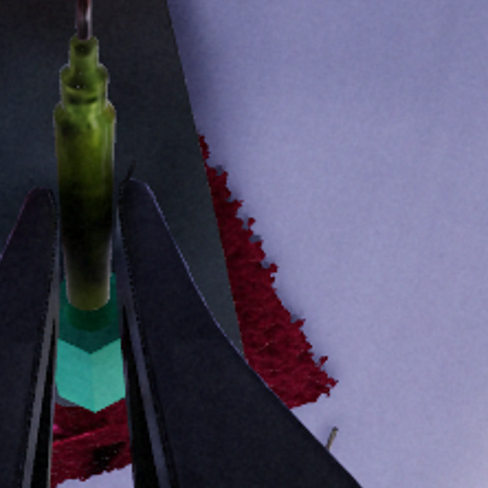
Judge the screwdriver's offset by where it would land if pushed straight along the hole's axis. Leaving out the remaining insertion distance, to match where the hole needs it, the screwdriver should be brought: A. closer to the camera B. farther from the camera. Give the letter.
B

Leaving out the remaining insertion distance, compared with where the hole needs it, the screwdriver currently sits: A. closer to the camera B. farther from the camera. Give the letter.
A

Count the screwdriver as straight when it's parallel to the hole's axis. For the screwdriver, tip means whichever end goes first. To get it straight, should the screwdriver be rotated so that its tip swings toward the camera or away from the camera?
Away from the camera
